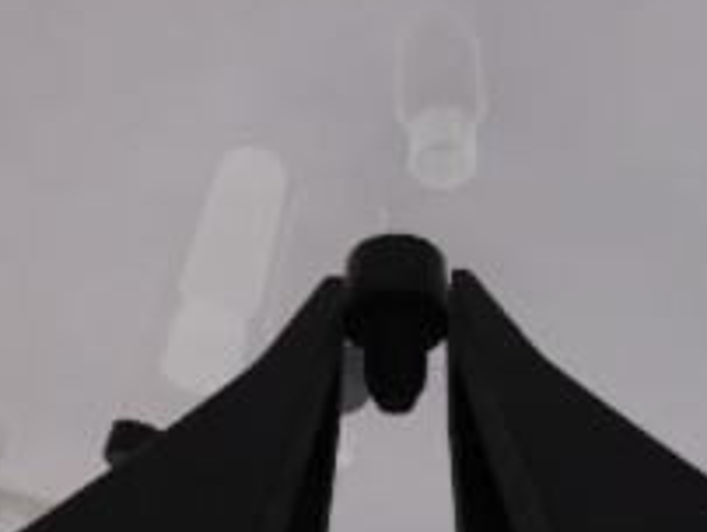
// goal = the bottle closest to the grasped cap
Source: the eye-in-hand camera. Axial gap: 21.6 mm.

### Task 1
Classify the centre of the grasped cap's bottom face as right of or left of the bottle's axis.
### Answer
Left

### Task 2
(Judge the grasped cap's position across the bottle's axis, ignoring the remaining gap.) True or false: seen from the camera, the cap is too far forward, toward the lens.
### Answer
False
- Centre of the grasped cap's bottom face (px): [395, 270]
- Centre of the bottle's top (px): [442, 162]
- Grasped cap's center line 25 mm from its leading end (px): [393, 383]
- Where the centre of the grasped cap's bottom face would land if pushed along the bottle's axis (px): [398, 190]
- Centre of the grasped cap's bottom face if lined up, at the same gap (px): [445, 242]
